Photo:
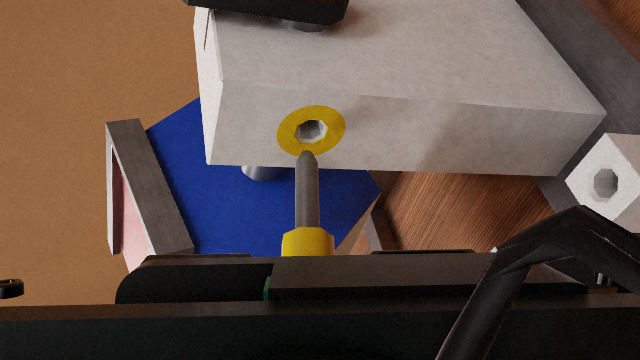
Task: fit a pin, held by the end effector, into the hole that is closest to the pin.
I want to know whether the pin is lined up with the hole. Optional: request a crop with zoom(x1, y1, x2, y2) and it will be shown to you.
zoom(230, 110, 360, 240)
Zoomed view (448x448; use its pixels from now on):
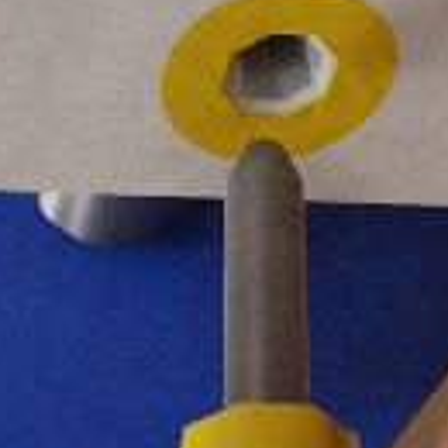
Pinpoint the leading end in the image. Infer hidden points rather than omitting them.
(264, 149)
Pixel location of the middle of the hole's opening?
(280, 76)
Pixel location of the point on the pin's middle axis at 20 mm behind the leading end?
(265, 305)
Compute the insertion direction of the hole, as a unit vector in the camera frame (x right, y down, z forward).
[-0.20, -0.74, 0.64]
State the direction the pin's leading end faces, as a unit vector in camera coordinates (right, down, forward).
[-0.02, -0.80, 0.60]
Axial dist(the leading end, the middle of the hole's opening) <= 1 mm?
No
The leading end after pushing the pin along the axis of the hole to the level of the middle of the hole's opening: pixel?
(248, 91)
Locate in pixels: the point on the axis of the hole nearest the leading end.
(296, 133)
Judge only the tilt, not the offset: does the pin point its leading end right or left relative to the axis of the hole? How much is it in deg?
11° right
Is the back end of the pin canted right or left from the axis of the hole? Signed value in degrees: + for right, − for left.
-11
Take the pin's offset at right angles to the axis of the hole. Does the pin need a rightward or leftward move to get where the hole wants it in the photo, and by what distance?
Rightward, 4 mm
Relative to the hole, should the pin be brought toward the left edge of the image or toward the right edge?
It should be brought toward the right edge.
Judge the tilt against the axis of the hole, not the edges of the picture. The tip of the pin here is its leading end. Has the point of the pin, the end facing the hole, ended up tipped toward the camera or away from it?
Toward the camera
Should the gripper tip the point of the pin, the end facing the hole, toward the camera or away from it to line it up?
Away from it
